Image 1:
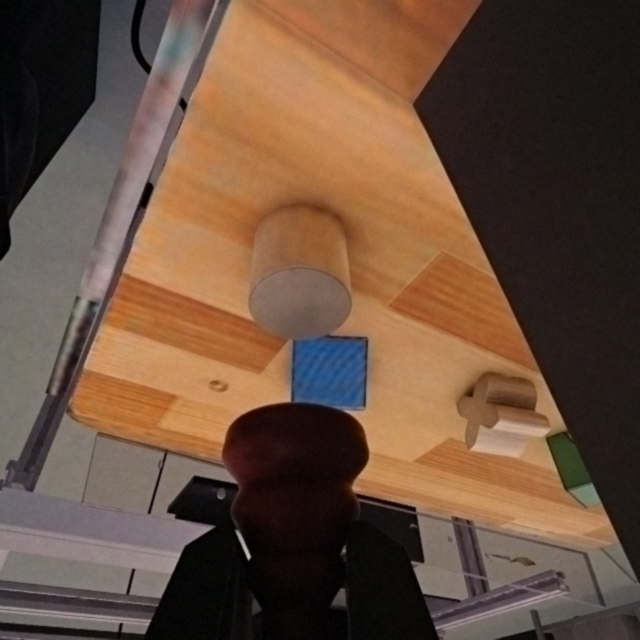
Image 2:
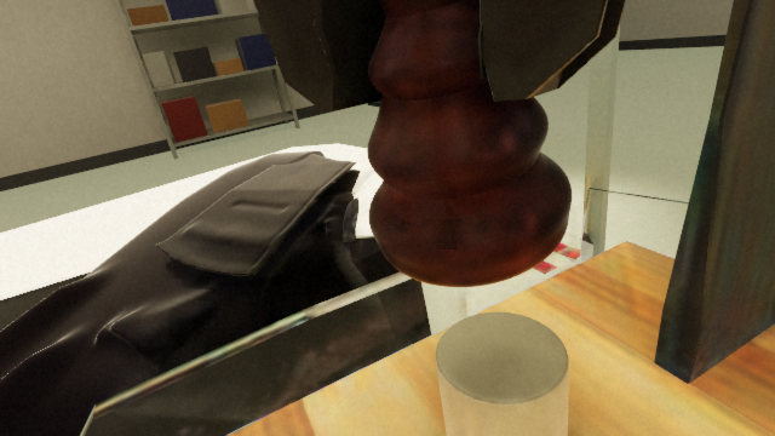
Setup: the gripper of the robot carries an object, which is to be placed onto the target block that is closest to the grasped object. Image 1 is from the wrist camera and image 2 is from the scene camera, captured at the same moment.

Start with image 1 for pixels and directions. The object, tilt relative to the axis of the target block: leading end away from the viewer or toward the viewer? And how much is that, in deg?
toward, 9 degrees
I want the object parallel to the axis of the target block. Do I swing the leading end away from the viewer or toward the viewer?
away
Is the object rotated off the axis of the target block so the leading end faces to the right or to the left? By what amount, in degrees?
0 degrees
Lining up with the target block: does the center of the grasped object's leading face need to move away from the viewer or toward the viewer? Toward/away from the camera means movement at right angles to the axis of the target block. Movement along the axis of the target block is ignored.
toward
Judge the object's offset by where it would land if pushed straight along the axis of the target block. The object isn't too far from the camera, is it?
Yes, it is.
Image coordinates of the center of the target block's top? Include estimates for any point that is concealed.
[300, 307]
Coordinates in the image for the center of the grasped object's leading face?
[296, 424]
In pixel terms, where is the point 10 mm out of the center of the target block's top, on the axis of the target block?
[300, 335]
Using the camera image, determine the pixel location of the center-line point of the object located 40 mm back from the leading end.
[295, 623]
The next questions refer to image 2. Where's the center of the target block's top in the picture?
[499, 350]
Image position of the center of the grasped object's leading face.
[470, 235]
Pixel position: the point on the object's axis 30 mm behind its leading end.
[442, 67]
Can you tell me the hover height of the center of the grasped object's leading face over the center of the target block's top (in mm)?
32.2 mm
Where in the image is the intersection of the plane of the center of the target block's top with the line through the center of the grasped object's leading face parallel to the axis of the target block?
[482, 370]
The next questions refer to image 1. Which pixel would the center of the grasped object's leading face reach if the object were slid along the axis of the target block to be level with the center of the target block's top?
[296, 325]
